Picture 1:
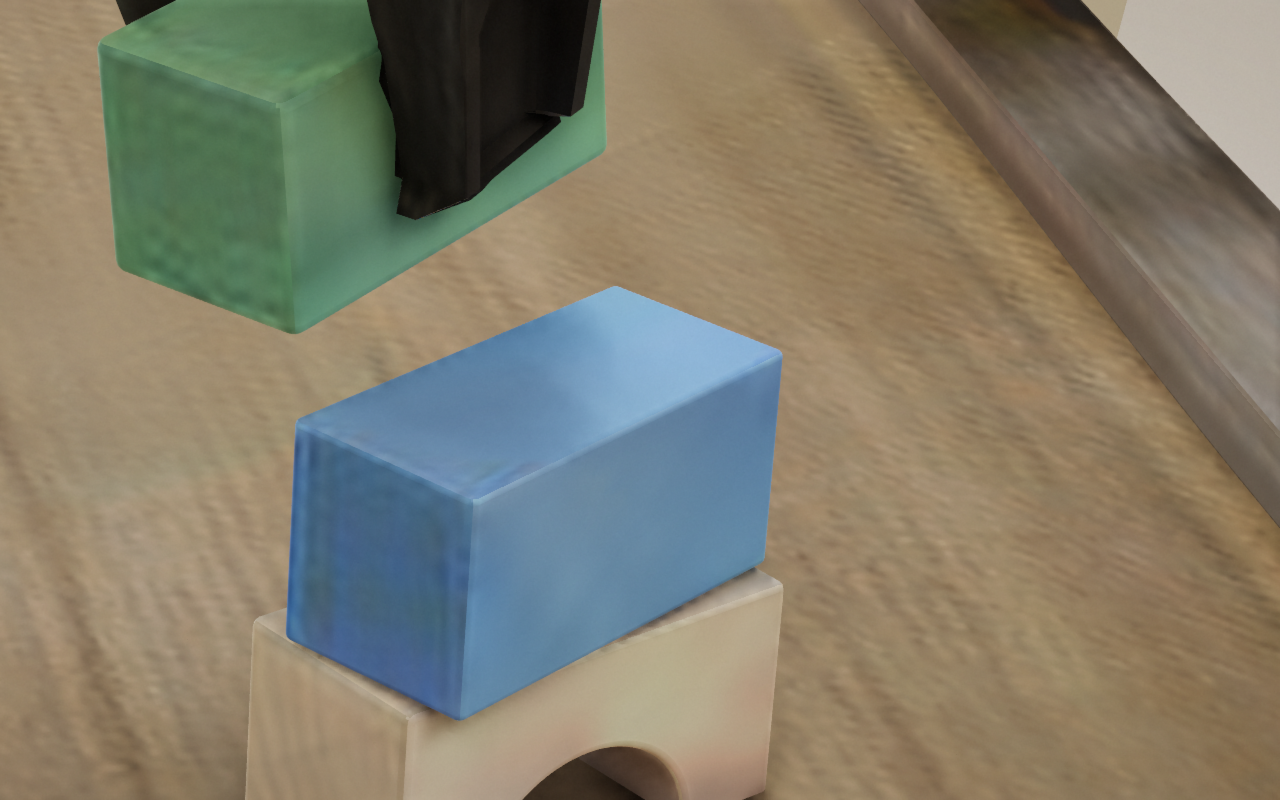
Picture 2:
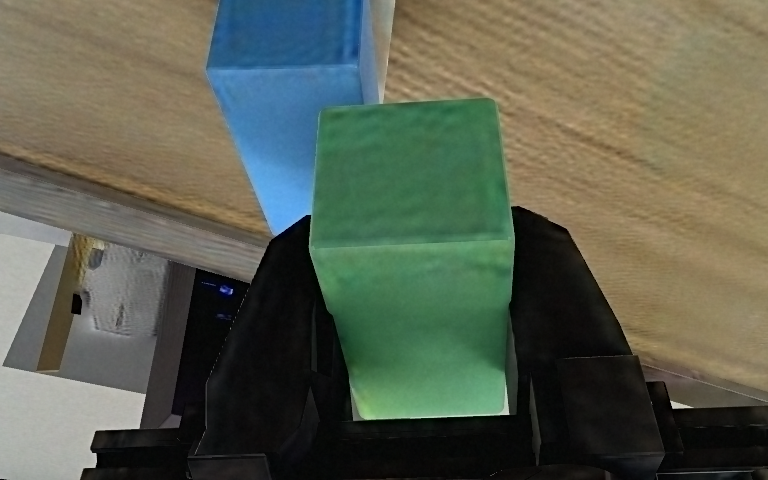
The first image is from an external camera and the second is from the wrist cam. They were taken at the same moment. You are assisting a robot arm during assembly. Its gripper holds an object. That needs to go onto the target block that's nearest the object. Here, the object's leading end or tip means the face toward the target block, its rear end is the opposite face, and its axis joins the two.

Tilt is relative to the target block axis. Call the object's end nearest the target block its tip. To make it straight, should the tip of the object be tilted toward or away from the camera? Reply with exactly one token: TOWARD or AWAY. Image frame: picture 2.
TOWARD

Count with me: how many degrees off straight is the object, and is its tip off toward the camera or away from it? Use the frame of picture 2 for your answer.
6.7 degrees, away from the camera.

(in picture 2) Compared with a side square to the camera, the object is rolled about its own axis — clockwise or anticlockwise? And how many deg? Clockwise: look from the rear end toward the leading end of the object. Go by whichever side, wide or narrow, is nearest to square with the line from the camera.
Anticlockwise, 2.4°

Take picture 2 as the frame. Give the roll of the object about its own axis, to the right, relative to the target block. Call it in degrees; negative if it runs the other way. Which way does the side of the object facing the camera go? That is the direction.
-0.7

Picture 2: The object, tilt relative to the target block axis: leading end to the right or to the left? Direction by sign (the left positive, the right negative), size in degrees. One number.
+1.2

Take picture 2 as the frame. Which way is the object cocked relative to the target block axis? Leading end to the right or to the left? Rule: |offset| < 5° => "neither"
neither

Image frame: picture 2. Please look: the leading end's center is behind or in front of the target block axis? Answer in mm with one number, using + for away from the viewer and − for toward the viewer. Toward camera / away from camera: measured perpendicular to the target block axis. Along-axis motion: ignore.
-9.3

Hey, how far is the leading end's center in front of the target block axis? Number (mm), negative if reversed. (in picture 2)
+9.3

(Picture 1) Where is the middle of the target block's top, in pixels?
(544, 384)

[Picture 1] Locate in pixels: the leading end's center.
(366, 212)

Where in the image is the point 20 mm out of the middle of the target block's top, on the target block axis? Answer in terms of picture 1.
(555, 228)

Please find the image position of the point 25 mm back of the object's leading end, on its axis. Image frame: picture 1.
(354, 19)

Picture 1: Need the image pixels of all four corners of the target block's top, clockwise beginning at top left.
(287, 419), (607, 278), (790, 350), (475, 500)

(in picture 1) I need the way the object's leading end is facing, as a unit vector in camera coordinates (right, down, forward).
[0.03, 0.87, 0.48]

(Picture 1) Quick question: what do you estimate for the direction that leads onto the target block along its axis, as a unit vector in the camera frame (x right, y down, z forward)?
[-0.07, 0.90, 0.43]

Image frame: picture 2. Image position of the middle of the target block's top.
(307, 164)

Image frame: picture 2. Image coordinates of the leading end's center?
(417, 210)

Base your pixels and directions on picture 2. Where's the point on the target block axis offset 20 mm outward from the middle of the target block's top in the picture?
(299, 246)

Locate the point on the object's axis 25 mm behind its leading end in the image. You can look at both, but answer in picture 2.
(421, 323)

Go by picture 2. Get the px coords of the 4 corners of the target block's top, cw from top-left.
(202, 70), (357, 64), (385, 235), (271, 237)

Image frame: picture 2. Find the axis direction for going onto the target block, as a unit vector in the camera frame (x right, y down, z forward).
[0.03, -0.86, 0.51]

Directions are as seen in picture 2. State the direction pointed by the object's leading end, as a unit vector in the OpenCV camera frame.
[0.00, -0.79, 0.61]

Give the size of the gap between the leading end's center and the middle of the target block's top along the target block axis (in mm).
16.1 mm

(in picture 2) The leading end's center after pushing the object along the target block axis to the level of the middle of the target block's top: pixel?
(418, 144)

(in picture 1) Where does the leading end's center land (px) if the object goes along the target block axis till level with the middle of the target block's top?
(359, 335)

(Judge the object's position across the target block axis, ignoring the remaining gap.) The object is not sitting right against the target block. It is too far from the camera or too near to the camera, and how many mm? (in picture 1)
Too far from the camera, by 10.4 mm.
